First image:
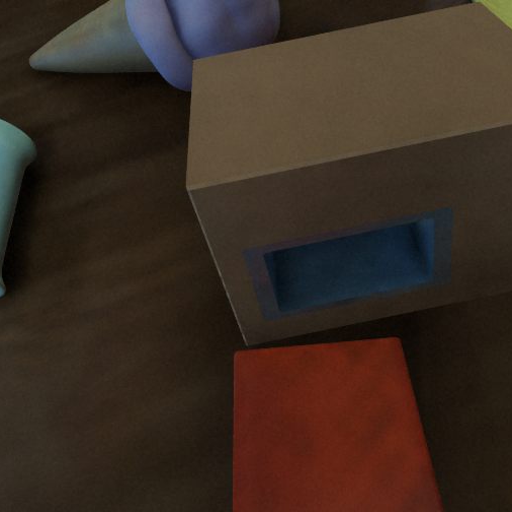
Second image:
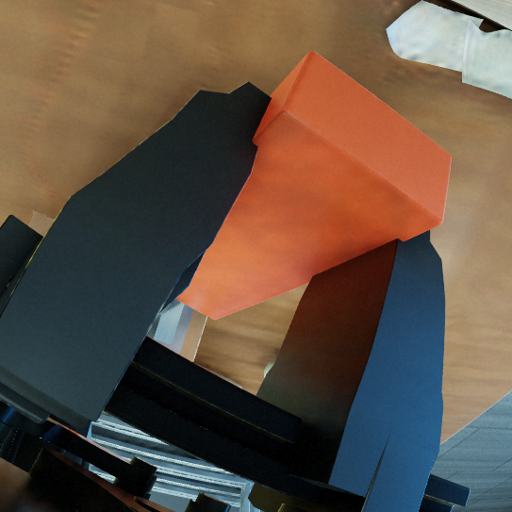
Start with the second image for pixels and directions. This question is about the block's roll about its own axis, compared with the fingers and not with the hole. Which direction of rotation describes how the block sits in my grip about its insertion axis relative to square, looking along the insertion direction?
Counterclockwise
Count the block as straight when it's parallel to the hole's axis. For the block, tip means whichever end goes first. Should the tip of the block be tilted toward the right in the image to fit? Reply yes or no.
yes
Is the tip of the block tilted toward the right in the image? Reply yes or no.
no
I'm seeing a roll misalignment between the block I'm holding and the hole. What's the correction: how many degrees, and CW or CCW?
7.3° CCW
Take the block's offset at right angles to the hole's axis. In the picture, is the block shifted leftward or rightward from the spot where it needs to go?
It's shifted rightward.
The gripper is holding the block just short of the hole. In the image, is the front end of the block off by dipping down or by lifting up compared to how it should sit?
down
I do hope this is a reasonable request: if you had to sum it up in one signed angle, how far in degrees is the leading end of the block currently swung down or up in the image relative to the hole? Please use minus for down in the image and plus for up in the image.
-1.7°
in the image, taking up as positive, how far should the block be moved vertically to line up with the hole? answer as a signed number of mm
-7.4 mm
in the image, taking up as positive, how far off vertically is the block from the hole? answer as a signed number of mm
+7.4 mm
